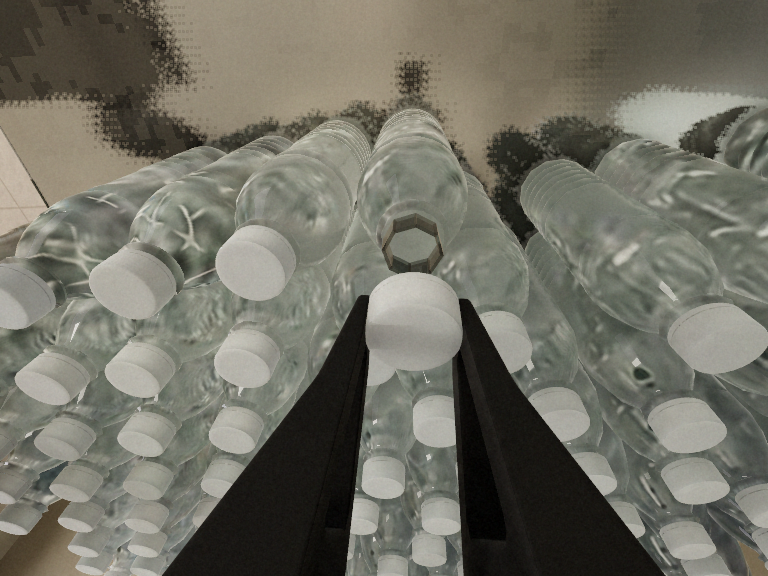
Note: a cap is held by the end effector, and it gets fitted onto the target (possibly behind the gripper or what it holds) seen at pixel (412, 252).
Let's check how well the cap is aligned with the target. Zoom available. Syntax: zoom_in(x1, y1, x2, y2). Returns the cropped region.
zoom_in(310, 160, 510, 360)
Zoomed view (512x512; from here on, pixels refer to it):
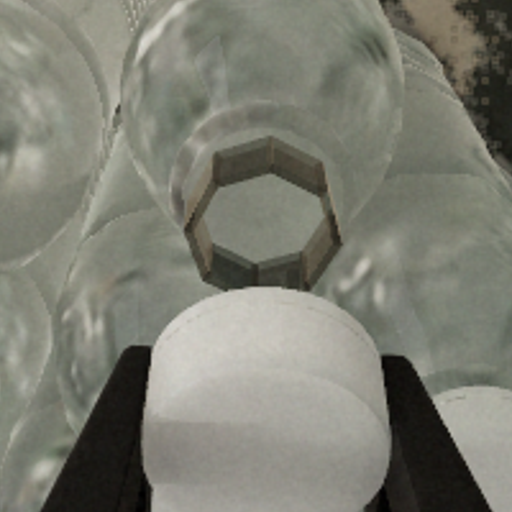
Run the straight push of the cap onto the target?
No. Tilt the cap's back end 4.7 degrees nearer to the camera, pivoting on its leading end. Move the cap 0.53 cm nearer to the camera. Then push it straight on.
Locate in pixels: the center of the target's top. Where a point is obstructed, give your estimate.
x=262, y=237
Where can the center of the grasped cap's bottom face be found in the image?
x=263, y=378
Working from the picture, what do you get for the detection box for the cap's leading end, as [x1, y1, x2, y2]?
[148, 284, 380, 457]
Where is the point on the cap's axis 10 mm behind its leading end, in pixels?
x=264, y=436
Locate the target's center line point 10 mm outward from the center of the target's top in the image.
x=263, y=271
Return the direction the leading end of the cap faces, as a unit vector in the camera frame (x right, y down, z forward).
[0.06, -0.62, 0.78]
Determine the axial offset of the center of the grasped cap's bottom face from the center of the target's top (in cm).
2.71
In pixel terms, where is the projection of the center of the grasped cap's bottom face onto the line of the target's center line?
x=264, y=343
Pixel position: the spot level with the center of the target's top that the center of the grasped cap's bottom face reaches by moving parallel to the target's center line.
x=262, y=268
